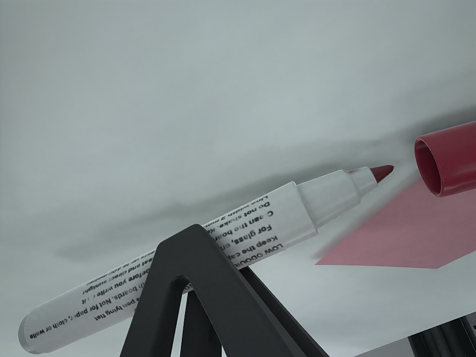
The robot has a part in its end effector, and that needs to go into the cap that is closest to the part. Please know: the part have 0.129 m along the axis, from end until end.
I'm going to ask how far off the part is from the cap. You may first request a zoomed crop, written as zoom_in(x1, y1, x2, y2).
zoom_in(246, 30, 476, 260)
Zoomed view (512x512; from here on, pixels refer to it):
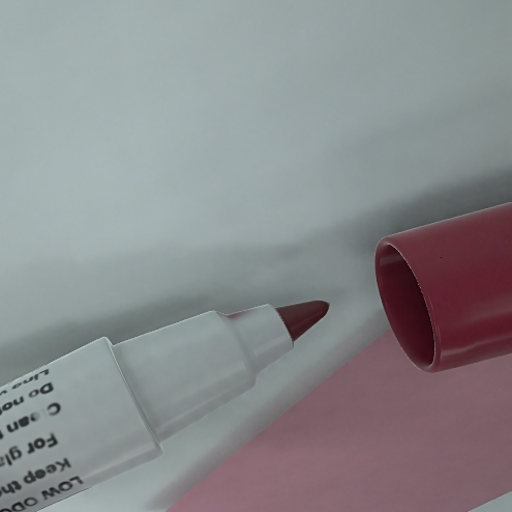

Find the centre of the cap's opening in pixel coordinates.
x=403, y=305

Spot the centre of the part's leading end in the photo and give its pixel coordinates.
x=330, y=302

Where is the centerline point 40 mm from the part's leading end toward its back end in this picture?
x=29, y=443

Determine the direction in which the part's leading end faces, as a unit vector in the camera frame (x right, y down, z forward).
[0.87, -0.45, -0.21]

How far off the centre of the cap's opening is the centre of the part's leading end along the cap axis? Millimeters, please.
6.1 mm

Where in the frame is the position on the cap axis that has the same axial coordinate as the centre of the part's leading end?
x=343, y=321

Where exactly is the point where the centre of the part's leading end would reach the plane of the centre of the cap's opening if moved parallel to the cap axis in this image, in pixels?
x=386, y=287

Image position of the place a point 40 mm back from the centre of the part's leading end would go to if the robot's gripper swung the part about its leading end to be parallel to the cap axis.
x=13, y=390

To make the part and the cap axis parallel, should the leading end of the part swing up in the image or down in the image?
down

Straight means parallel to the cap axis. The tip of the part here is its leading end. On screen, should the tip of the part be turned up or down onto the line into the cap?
down

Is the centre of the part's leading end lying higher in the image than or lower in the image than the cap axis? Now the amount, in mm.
higher, 2.4 mm

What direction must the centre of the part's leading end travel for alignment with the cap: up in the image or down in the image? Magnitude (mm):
down, 2.4 mm

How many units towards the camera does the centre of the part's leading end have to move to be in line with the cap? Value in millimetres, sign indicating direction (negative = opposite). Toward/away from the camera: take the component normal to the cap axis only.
3.4

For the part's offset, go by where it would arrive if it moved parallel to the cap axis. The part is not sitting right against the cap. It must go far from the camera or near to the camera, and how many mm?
Near to the camera, by 3.4 mm.

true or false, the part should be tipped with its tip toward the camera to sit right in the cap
true

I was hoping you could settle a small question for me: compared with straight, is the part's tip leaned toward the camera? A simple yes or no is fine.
No
